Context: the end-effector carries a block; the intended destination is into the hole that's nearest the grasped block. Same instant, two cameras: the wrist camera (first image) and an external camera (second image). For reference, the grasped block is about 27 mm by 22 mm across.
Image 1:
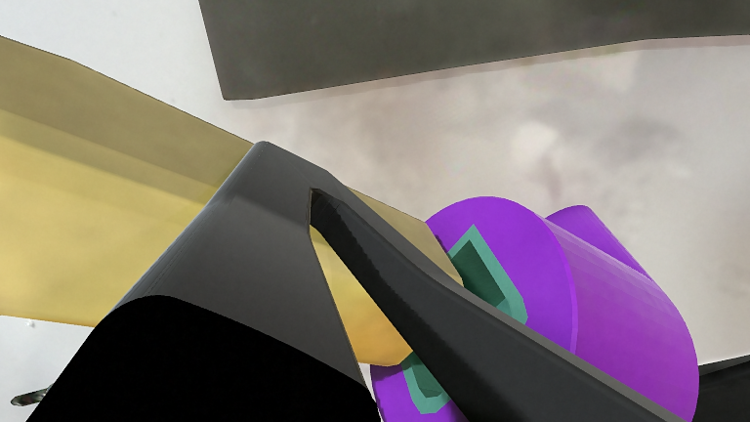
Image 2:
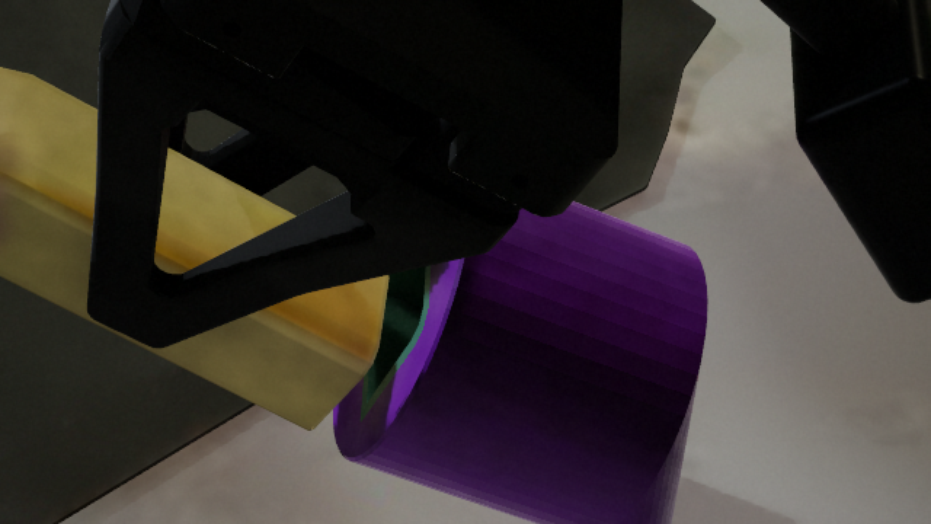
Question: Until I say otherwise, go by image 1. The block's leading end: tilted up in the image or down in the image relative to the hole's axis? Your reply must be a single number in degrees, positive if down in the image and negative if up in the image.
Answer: -2
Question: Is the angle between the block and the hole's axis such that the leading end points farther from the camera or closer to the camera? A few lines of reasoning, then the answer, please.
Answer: If it were straight, the block would be seen about 52° from end-on
It's seen about 44° from end-on
Its back end leans 52 - 44 = 8° closer to the camera, so its leading end points farther from the camera
So: farther
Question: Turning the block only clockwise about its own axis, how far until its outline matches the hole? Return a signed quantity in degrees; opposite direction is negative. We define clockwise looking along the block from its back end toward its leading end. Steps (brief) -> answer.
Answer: Across its leading end, its midline runs from [373, 334] to [449, 256]
Matched to the hole, that would run from [373, 333] to [450, 257]
So it's rolled about 1° counterclockwise
So: +1
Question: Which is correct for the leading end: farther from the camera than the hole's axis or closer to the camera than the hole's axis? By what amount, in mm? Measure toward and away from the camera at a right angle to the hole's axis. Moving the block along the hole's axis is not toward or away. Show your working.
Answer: Image 1: leading end at [410, 297], hole at [448, 320]
Image 2: leading end at [354, 344], hole at [397, 306]
Let g be the gap along the axis, d the offset away from image 1's camera, and s the offset downward in image 1
s ≈ -2.2 mm
In image 1 it looks 9.4 mm out along the axis: 0.72 g + 0.69 d + 0.01 s = 9.4
In image 2 it looks 8.9 mm across the axis (down is positive): 1.0 d + 0.1 s = 8.9
Solving: g = 4.3 mm, d = 9.1 mm
So: farther, 9.1 mm
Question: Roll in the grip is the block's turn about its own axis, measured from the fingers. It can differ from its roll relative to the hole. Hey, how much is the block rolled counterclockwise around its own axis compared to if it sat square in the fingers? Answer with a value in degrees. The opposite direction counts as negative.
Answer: -1
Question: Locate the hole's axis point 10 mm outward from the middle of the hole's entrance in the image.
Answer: [412, 309]
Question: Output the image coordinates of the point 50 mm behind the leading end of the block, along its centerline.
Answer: [192, 235]
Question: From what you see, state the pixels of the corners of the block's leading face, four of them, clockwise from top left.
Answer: [428, 223], [475, 295], [390, 375], [359, 298]
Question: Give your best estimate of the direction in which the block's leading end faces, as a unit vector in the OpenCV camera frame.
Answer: [0.72, 0.32, 0.61]
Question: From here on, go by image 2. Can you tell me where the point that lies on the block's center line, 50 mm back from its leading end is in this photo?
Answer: [106, 216]
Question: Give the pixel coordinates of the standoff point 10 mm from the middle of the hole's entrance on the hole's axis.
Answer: [346, 288]
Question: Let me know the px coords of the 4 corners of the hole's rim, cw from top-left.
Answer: [428, 210], [422, 323], [366, 403], [374, 290]
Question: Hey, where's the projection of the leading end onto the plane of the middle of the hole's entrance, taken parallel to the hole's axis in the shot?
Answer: [376, 352]
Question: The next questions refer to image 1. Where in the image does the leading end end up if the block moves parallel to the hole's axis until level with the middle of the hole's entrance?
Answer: [424, 302]
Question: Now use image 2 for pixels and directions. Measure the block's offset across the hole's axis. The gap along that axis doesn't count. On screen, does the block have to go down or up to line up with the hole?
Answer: Up
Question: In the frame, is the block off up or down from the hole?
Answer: down
